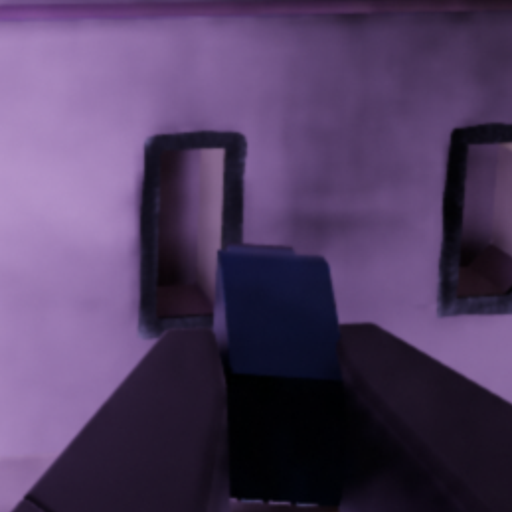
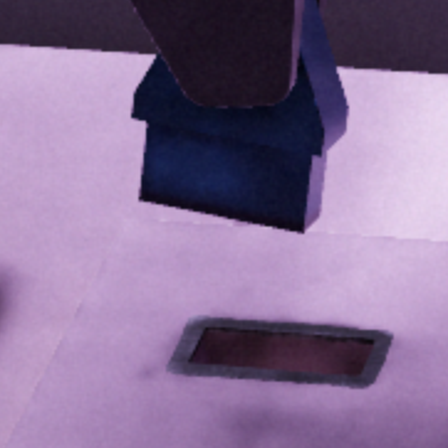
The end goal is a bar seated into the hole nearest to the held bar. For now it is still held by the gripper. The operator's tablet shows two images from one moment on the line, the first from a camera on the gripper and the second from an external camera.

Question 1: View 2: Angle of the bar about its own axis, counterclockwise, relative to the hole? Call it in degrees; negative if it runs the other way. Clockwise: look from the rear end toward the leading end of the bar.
-2
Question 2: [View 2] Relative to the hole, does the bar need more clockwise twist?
No.
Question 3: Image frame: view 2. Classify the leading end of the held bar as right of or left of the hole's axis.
Left
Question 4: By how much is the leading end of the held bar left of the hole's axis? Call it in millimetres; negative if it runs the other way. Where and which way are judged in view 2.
4.3
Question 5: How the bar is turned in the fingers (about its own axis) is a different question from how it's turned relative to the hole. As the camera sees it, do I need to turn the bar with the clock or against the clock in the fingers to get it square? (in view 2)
against
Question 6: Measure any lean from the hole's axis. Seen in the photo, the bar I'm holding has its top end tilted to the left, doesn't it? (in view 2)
No
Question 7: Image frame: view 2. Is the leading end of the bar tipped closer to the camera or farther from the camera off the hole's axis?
Closer
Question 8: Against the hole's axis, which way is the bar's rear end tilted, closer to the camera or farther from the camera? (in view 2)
Farther
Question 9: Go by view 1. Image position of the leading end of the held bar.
[253, 339]
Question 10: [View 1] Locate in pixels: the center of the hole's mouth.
[191, 234]
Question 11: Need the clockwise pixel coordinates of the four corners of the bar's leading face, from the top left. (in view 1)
[225, 242], [292, 246], [281, 435], [214, 431]
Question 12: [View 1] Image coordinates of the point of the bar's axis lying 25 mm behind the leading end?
[284, 436]
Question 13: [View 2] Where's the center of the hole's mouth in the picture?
[282, 351]
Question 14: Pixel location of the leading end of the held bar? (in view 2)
[229, 208]
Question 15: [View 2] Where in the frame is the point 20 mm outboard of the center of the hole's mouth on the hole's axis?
[268, 195]
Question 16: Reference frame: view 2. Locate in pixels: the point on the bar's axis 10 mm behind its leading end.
[239, 121]
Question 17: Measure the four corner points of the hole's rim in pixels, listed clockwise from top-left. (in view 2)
[205, 325], [377, 339], [360, 376], [186, 363]
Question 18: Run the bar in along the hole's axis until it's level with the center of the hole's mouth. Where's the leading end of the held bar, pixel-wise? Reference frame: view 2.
[242, 352]
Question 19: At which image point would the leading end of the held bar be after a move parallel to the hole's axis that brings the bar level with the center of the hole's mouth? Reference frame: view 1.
[197, 270]
